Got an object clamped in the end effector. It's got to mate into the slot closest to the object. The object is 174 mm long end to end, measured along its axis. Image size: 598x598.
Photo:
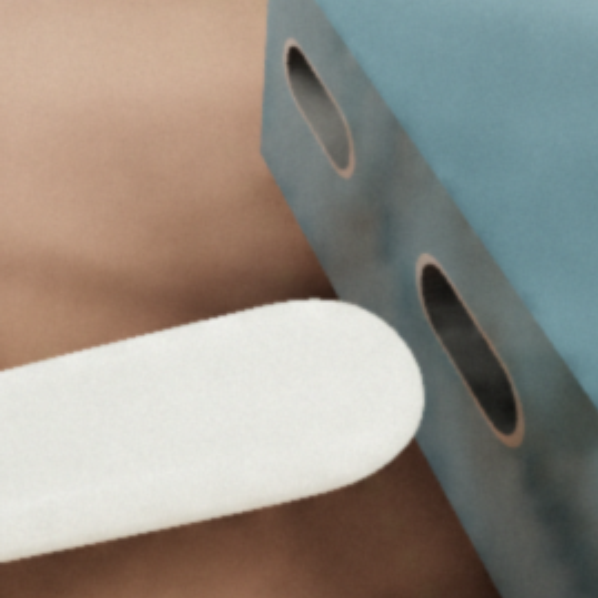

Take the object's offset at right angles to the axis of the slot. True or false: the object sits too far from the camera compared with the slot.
False
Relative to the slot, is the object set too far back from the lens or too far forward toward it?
Too far forward toward the lens, 4.8 mm.
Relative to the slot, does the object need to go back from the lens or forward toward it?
Back from the lens, 4.8 mm.
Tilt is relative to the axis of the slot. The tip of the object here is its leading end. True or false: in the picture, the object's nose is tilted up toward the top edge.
False
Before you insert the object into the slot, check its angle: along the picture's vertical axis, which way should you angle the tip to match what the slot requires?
Up
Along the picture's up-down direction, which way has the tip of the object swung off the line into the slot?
Downward
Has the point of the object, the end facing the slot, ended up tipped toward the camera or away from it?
Toward the camera
